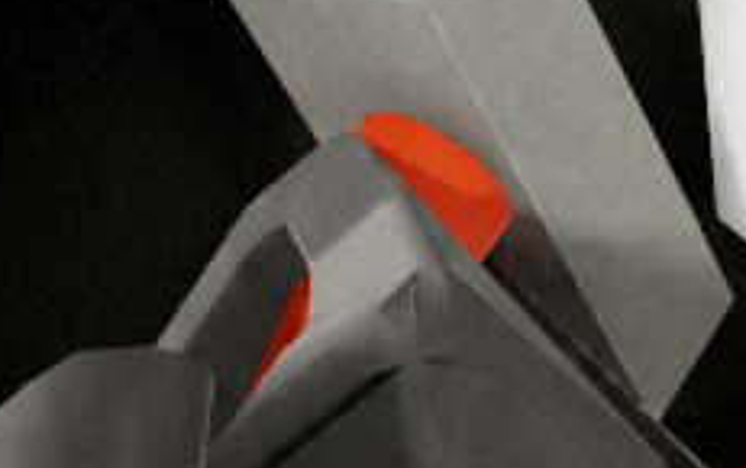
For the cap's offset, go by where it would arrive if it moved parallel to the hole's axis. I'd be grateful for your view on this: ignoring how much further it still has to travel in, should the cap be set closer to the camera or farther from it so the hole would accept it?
farther

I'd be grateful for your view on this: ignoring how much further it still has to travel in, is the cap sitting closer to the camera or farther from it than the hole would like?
closer

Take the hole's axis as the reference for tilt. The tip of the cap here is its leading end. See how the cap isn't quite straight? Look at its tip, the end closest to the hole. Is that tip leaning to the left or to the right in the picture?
Left

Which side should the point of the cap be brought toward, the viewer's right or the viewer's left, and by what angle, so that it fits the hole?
The viewer's right, 4°

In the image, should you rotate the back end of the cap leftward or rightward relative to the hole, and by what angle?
Leftward, 4°
